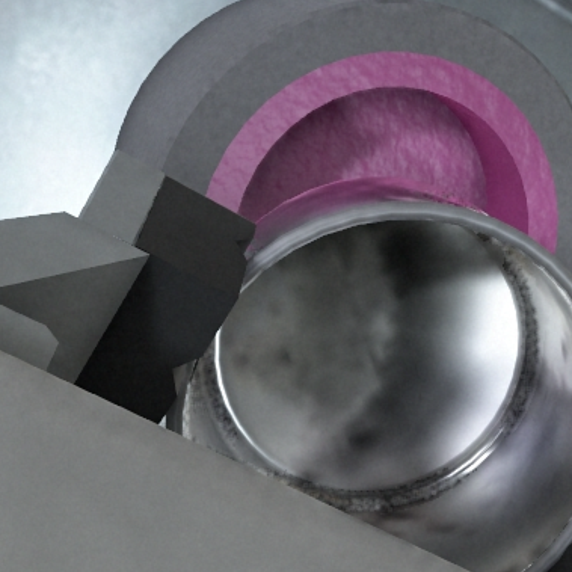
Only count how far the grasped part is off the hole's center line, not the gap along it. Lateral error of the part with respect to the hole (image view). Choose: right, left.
Left
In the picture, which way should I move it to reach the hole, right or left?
right
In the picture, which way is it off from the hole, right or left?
left
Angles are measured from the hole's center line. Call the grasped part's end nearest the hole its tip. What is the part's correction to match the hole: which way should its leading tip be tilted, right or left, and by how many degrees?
Left, 12 degrees
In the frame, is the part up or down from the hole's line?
It's down from the line in the frame.
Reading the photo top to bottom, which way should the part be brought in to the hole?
Toward the top
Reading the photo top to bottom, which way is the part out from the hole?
Toward the bottom
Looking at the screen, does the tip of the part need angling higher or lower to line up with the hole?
Higher
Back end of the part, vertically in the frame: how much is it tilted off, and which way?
2°, up
